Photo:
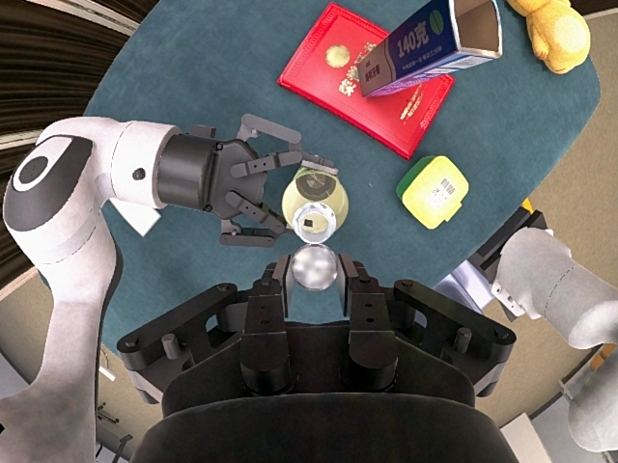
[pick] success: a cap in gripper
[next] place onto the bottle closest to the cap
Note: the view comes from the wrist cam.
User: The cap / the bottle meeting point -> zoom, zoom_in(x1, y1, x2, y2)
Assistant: zoom_in(240, 190, 380, 330)
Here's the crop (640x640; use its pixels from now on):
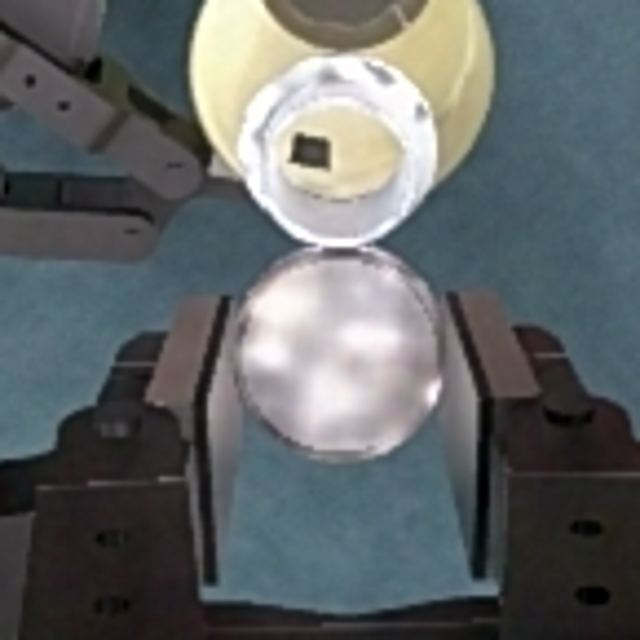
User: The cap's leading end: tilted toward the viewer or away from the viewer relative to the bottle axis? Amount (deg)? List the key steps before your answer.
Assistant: If it were straight, the cap would be seen about 28° from end-on
It's seen about 6° from end-on
Its tail end leans 28 - 6 = 22° toward the viewer, so its leading end points away from the viewer
=> away, 22°
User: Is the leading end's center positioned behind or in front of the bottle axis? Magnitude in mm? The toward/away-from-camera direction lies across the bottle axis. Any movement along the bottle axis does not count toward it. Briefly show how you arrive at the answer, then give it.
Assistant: Leading end at (339, 345), bottle at (338, 174)
Gap along the axis ≈ 32.2 mm
Pushed straight on, it lands at (339, 250)
Its miss has a component of 75.8 px away from the viewer
Scale that way ≈ 5.97 px/mm
Offset = 75.8 / 5.97 = 12.7 mm
=> behind, 12.7 mm
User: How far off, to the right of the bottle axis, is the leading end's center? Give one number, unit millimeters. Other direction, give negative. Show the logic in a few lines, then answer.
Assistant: Leading end at (339, 345), bottle at (338, 174)
Gap along the axis ≈ 32.2 mm
Pushed straight on, it lands at (339, 250)
Its miss has a component of 2.2 px to the right
Scale that way ≈ 6.42 px/mm
Offset = 2.2 / 6.42 = 0.3 mm
=> 0.3
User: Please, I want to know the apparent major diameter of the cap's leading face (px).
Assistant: 209 px
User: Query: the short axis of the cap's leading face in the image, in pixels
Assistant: 206 px
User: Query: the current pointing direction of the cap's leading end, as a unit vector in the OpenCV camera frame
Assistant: [0.02, 0.02, 1.00]
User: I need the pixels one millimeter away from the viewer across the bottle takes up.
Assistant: 6.1
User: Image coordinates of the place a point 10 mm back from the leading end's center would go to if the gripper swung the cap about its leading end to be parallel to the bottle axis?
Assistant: (339, 382)
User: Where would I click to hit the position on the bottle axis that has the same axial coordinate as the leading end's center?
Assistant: (337, 259)
